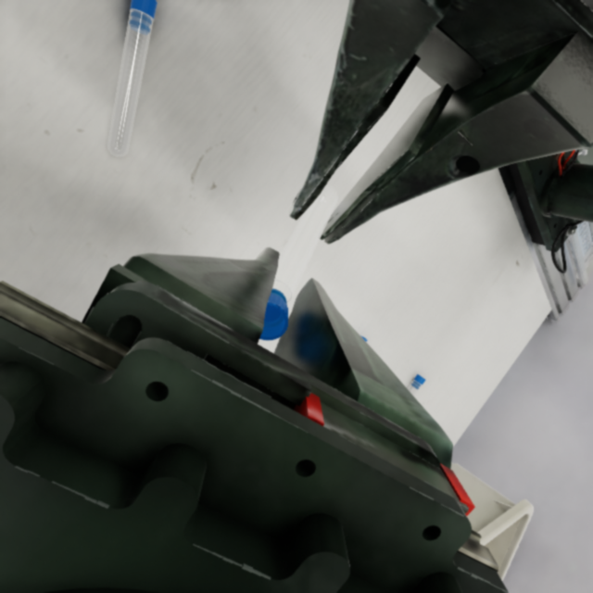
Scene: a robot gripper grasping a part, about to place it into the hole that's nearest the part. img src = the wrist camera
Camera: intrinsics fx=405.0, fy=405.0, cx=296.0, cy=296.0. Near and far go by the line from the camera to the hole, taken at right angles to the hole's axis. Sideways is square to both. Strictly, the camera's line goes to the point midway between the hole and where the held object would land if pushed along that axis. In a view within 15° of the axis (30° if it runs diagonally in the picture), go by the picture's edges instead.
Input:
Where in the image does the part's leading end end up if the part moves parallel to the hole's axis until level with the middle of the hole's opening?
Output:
[283, 279]
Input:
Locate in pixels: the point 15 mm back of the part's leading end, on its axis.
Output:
[267, 319]
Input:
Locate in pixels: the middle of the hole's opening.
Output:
[276, 291]
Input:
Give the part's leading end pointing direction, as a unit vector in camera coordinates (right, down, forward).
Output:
[0.01, -0.36, 0.93]
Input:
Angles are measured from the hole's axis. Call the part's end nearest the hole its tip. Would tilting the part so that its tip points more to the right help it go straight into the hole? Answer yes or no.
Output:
yes
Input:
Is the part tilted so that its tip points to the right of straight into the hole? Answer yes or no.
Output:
no
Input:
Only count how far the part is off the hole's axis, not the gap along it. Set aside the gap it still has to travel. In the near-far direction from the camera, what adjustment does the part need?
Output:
Move it farther from the camera.
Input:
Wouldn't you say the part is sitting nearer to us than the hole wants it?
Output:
Yes
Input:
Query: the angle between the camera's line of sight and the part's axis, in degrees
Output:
22°
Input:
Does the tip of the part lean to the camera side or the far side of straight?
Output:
It leans to the far side, by 28°.
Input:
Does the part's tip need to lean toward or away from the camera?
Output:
It needs to lean toward the camera.
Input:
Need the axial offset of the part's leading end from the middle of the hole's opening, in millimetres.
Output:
12.1 mm
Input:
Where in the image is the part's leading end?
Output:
[271, 301]
